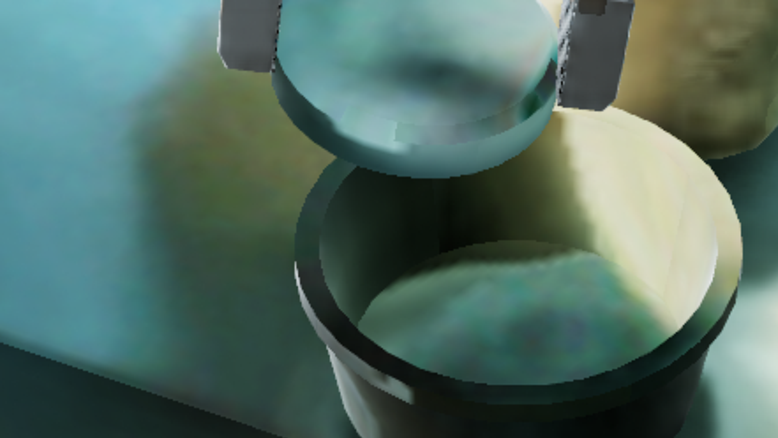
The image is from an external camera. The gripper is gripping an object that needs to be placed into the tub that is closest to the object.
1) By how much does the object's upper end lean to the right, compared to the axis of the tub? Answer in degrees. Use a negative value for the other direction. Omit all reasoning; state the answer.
7.2

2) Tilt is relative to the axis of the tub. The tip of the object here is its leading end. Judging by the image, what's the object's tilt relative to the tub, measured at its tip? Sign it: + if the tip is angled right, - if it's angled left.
-7.2°

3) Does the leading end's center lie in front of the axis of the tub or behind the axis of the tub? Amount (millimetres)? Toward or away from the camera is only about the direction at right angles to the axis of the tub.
behind, 1.0 mm

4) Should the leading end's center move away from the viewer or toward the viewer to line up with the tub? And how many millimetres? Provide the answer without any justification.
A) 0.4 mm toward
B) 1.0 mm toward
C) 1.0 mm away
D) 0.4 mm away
B

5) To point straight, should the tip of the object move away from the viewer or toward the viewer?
toward

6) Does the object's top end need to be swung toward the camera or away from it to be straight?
The top end needs to be swung away from the camera.

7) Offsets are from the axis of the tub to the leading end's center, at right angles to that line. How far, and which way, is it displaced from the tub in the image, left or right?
16.2 mm left

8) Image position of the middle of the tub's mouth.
(517, 240)

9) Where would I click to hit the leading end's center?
(412, 84)

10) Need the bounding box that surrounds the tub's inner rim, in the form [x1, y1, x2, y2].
[319, 108, 716, 386]

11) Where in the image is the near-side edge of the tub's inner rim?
(522, 386)

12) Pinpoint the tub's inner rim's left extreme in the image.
(318, 243)

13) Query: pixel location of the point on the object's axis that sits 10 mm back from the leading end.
(419, 36)

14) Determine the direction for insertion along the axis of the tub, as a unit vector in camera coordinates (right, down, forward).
[0.00, 0.70, 0.71]

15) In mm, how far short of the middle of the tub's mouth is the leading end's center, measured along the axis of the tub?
32.6 mm

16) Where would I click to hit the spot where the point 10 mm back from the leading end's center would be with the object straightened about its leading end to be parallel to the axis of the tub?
(411, 34)

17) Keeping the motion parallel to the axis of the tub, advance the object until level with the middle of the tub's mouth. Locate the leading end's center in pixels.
(417, 237)

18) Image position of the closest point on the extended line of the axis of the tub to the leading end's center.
(518, 87)
